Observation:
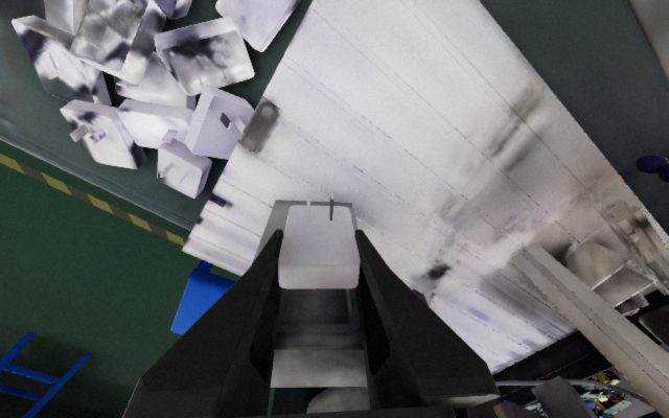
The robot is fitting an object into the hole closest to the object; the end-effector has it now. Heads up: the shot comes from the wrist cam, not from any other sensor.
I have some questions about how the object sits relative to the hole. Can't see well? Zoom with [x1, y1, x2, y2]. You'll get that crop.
[210, 160, 430, 380]
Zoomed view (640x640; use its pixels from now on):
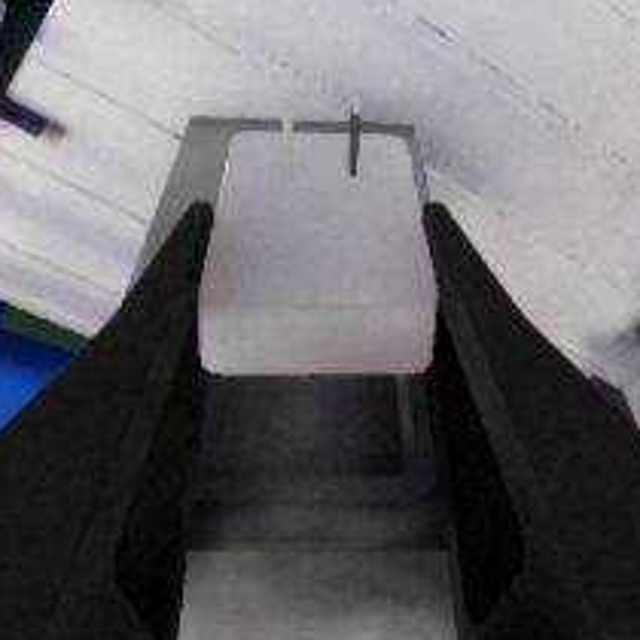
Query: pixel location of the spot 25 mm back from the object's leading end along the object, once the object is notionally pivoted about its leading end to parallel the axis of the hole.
(323, 154)
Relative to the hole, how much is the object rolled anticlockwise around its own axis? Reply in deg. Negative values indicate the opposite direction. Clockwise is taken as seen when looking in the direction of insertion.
1
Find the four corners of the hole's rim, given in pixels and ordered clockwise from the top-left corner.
(218, 252), (392, 257), (418, 476), (170, 474)
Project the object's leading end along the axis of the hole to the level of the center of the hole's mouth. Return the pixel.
(314, 338)
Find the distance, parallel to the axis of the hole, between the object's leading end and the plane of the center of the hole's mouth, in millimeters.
20 mm
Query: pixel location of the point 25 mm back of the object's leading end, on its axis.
(321, 154)
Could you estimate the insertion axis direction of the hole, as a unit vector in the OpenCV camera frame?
[-0.07, 0.86, 0.50]
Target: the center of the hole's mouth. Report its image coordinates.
(301, 346)
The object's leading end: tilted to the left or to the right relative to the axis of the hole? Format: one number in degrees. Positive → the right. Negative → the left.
1
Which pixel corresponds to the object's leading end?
(317, 265)
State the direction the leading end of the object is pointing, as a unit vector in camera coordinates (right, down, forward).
[-0.06, 0.86, 0.51]
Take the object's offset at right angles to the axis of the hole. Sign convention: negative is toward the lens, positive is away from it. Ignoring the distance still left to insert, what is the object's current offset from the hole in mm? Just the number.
2
